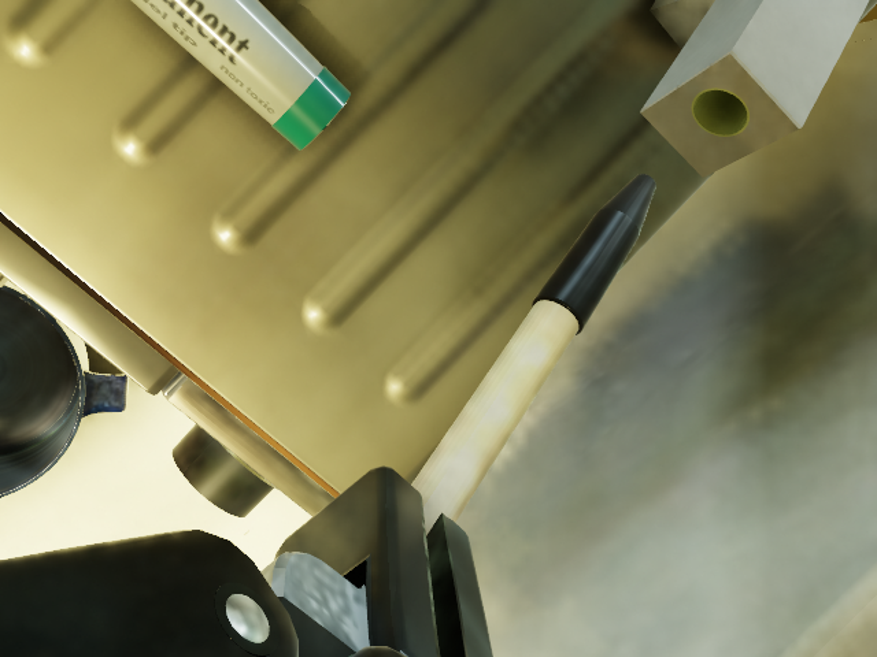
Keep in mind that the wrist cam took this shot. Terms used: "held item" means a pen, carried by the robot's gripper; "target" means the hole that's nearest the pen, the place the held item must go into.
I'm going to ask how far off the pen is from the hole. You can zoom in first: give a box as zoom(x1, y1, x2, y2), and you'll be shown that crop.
zoom(480, 0, 800, 320)
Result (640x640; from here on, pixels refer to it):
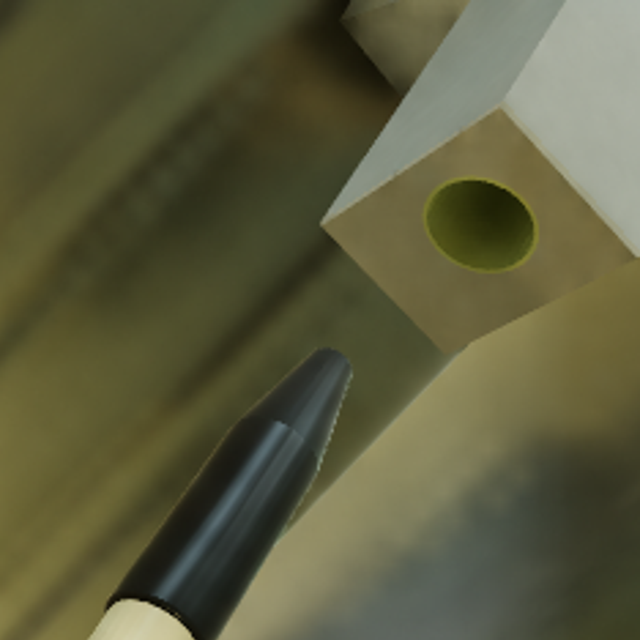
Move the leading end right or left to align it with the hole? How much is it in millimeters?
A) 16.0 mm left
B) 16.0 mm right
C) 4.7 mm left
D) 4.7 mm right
D
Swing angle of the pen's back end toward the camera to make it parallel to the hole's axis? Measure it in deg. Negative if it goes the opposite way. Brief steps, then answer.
Leading end at [331, 363]
30 mm back along its center line: [174, 601]
If it were straight, that would be at [177, 607]
The difference has a component of 3.3 px toward the camera
At about 6.58 px/mm, that's 3.3 / 6.58 = 0.5 mm
Its back end leans asin(0.5 / 30) = 1° that way, so its leading end points away from the camera
Answer: -1
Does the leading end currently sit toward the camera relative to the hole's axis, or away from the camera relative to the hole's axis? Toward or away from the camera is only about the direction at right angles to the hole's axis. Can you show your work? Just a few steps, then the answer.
Leading end at [331, 363], hole at [479, 225]
Gap along the axis ≈ 15.9 mm
Pushed straight in, it lands at [402, 251]
Its miss has a component of 59.4 px away from the camera
Scale that way ≈ 8.57 px/mm
Offset = 59.4 / 8.57 = 6.9 mm
Answer: away
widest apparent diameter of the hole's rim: 110 px
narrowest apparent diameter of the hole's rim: 85 px
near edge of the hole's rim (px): [504, 188]
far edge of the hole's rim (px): [456, 261]
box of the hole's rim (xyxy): [427, 180, 534, 269]
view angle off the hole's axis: 42°
